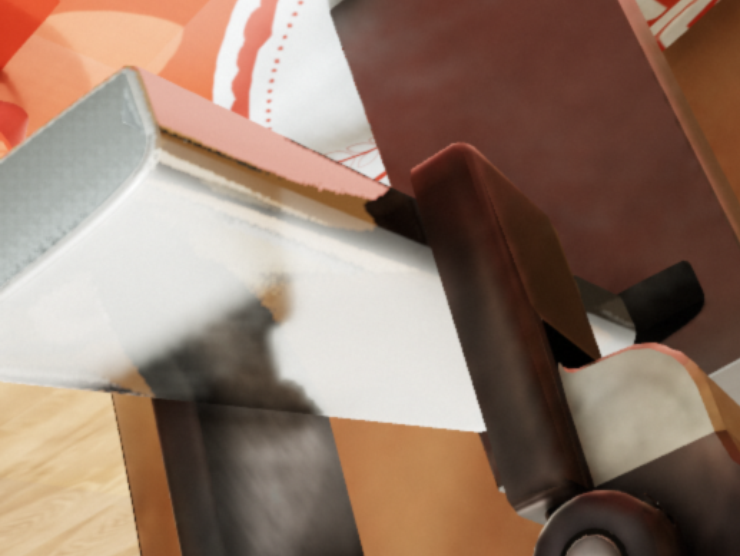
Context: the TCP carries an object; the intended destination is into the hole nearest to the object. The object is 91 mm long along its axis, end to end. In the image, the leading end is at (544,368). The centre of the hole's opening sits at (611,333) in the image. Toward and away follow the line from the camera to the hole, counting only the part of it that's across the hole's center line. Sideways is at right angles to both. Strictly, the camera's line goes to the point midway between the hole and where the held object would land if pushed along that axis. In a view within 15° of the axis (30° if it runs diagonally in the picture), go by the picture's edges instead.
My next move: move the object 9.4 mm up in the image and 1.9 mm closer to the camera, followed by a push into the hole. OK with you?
No. Swing the object's rear end 4° up in the image and 6° farther from the camera, pivoting on its leading end. Then make that move, and push it straight in.
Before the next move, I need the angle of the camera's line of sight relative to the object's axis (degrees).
26°
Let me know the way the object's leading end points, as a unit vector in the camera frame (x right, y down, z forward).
[0.42, 0.10, 0.90]
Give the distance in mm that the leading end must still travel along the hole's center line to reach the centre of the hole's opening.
10.1 mm
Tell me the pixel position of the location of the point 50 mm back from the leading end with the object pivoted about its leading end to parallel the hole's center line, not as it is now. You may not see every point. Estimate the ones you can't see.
(330,270)
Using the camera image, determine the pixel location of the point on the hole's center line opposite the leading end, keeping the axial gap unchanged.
(583,317)
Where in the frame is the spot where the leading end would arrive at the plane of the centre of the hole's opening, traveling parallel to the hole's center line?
(574,381)
